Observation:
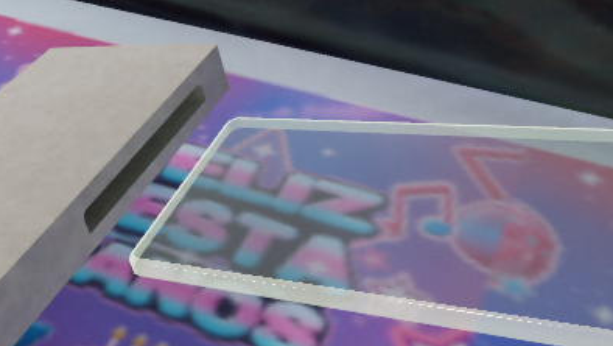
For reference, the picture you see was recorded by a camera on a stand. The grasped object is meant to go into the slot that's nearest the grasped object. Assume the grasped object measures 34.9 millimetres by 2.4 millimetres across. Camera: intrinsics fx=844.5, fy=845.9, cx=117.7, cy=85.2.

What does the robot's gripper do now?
Shift the grasped object 0.5 cm up in the image. Then push it straight in.
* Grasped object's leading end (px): (182,187)
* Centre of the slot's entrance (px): (150,151)
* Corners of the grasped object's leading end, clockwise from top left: (228,115), (232,127), (128,273), (122,259)
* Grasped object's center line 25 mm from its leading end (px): (345,201)
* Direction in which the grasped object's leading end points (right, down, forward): [-0.81, -0.01, 0.59]
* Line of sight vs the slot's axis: 55°
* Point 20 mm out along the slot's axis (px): (268,158)
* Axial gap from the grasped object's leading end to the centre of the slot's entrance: 0.6 cm
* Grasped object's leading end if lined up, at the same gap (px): (184,153)
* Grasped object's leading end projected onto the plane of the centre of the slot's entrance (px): (148,184)
